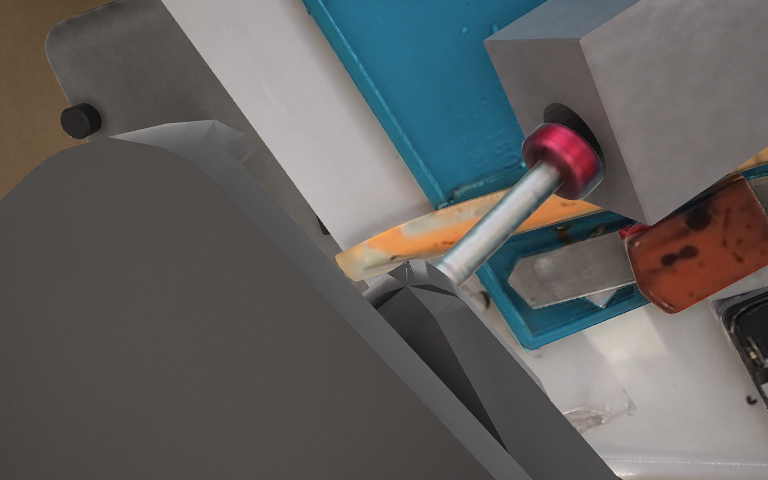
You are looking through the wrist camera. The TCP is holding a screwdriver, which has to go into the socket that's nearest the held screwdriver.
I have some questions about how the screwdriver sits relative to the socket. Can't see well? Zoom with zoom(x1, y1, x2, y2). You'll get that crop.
zoom(370, 30, 680, 340)
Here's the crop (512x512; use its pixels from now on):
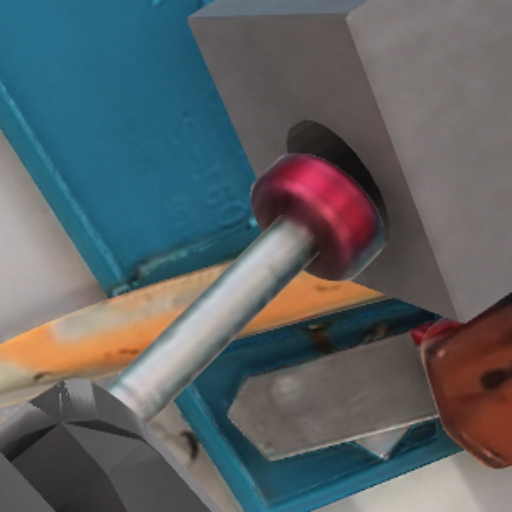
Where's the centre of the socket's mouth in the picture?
(335, 187)
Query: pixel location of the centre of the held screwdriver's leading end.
(331, 202)
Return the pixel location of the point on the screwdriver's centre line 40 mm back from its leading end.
(142, 391)
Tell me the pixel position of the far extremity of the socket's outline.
(309, 205)
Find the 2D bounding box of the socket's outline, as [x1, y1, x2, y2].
[286, 119, 389, 253]
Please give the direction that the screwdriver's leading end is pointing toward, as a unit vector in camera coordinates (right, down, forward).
[0.71, -0.68, 0.19]
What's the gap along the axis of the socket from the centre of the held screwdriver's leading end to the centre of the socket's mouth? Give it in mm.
4 mm
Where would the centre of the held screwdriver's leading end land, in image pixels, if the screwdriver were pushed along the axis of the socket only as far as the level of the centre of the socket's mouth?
(351, 189)
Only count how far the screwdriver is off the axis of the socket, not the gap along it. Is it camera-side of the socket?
Yes.
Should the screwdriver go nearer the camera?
No
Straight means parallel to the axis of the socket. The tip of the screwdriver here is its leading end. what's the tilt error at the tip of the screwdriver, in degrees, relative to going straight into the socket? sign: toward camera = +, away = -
-5°
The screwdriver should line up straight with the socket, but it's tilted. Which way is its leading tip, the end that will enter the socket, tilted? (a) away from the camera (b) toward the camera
a
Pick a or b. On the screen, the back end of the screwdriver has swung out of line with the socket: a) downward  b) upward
a
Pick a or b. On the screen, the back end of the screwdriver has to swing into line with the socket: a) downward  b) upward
b
